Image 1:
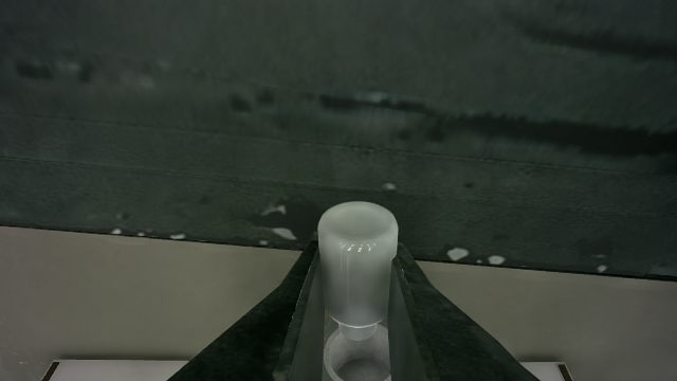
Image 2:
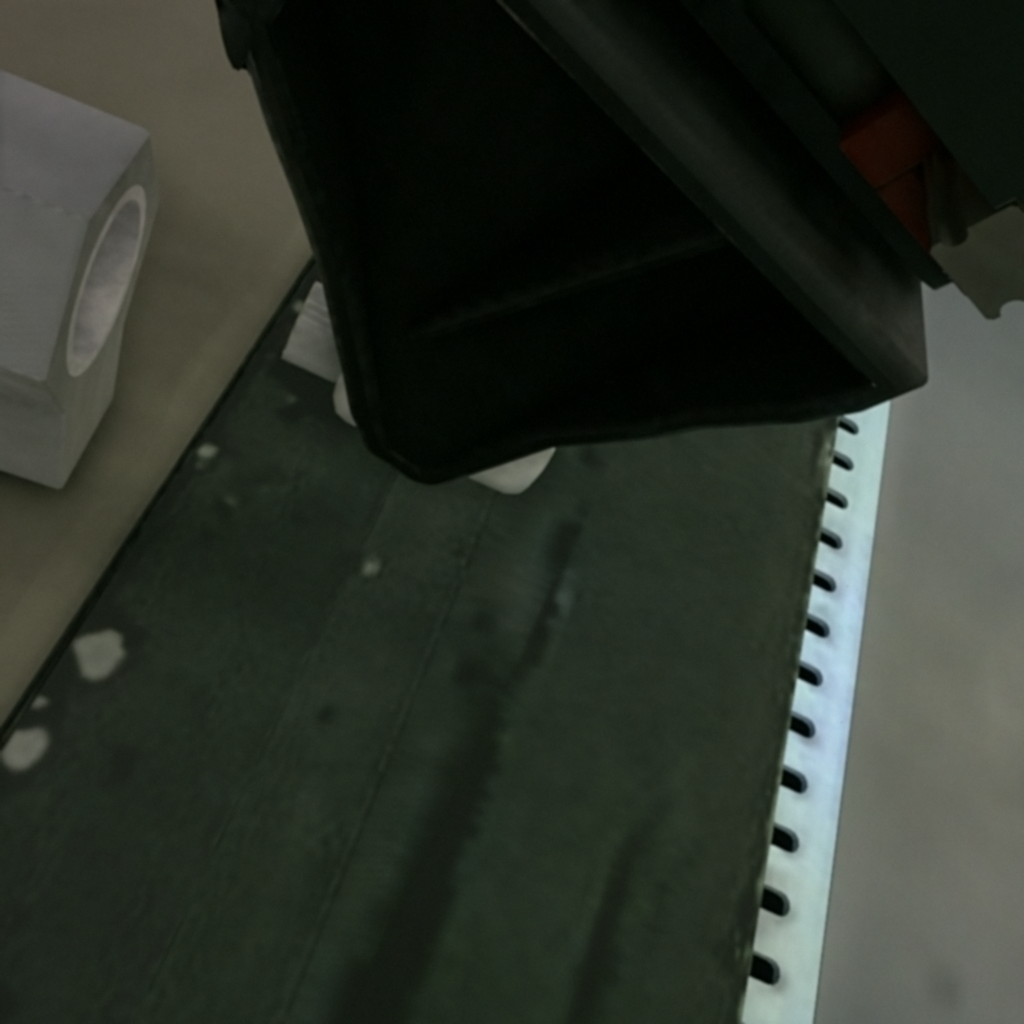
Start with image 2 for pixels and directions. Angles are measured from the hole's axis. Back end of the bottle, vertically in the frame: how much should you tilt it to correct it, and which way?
5°, up

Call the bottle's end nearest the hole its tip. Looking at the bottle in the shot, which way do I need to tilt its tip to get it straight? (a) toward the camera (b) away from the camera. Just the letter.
b

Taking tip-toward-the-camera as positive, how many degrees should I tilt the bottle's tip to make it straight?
-4 degrees

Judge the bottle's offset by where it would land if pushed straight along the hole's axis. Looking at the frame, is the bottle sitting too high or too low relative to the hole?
Too high

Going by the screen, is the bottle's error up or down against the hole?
The error is up on the screen.

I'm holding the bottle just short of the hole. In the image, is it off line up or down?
up

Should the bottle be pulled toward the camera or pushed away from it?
pushed
